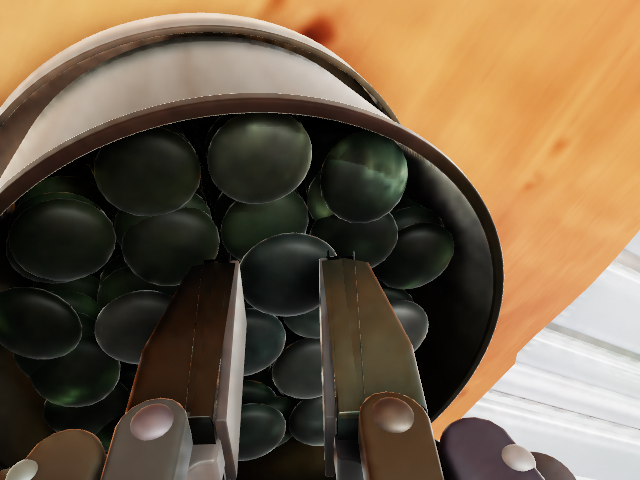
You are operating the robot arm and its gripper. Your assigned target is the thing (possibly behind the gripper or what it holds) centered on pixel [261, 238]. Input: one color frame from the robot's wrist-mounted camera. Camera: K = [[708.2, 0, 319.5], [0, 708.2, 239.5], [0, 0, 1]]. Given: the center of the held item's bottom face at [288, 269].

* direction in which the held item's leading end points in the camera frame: [-0.15, -0.62, 0.77]
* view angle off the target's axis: 39 deg
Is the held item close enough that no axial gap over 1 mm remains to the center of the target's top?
no
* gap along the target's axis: 15.6 mm
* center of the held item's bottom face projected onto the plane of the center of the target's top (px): [272, 225]
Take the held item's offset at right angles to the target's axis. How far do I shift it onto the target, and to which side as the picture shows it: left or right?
3.3 mm to the left
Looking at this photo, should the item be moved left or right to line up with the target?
It should be moved left.
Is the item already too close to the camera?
Yes
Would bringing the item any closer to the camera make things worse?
Yes
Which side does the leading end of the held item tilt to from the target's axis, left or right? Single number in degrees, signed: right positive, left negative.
6
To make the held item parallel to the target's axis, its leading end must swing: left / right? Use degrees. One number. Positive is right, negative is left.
-6
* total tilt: 6 deg
